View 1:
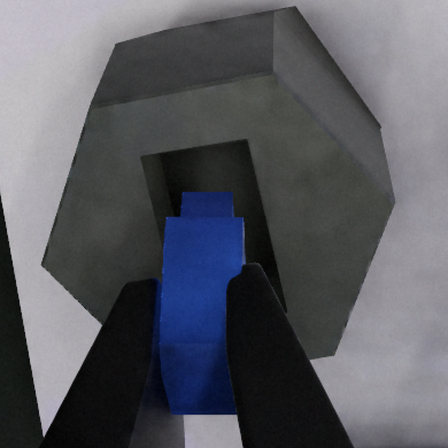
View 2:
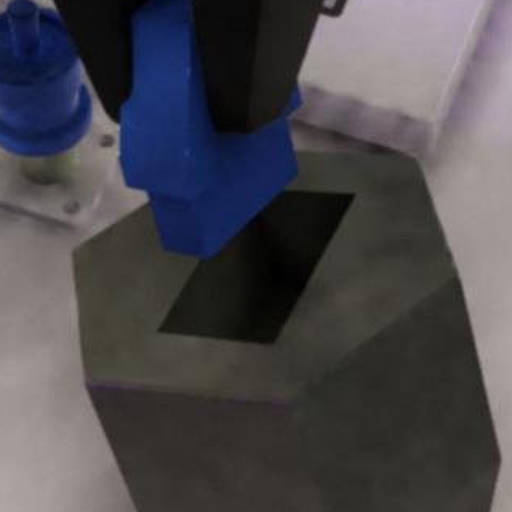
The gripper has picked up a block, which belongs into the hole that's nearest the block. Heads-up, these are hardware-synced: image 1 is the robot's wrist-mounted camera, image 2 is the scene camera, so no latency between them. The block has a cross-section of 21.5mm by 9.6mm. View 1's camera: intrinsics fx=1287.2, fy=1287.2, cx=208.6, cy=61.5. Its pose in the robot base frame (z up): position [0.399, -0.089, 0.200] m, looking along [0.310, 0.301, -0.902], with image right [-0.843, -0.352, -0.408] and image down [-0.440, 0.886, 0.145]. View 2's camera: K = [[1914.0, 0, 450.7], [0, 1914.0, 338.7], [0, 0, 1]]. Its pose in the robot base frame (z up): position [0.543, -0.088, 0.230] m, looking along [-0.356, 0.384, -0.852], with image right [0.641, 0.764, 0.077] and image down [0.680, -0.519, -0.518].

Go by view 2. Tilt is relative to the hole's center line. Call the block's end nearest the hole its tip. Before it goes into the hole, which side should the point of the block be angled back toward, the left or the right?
It should be angled back toward the right.
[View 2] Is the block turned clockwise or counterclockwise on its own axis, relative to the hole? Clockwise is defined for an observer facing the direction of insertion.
clockwise
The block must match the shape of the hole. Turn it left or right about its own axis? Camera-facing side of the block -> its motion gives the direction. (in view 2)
right
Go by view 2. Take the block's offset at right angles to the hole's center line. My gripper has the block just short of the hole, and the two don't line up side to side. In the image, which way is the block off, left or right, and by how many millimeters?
Left, 1.0 mm
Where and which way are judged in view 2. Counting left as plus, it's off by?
1.0 mm
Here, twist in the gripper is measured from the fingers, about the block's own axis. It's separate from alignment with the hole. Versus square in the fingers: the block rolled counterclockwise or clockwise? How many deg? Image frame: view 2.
clockwise, 9°
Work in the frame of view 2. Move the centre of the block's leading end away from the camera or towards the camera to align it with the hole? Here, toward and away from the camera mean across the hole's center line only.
away
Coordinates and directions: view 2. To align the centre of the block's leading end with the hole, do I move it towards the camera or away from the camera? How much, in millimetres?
away, 1.2 mm
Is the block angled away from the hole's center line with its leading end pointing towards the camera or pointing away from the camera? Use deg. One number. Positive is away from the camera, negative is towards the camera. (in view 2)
-5
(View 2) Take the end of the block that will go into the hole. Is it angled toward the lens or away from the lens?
Toward the lens
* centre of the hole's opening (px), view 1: (215, 235)
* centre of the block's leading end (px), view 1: (210, 253)
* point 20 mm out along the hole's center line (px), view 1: (207, 305)
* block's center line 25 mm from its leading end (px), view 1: (203, 371)
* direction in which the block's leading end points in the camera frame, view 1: [0.04, -0.40, 0.92]
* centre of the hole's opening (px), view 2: (257, 261)
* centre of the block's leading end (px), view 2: (232, 211)
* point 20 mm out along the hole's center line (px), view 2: (213, 122)
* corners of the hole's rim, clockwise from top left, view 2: (243, 187), (356, 193), (274, 344), (153, 334)
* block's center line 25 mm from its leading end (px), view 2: (183, 11)
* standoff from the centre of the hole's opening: 8.8 mm
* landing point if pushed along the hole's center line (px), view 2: (251, 270)
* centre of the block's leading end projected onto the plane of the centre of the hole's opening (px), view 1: (214, 225)
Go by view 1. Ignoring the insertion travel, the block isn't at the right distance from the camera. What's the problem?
It's too close to the camera.
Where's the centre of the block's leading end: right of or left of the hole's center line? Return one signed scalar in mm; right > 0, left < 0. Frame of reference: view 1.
-0.3
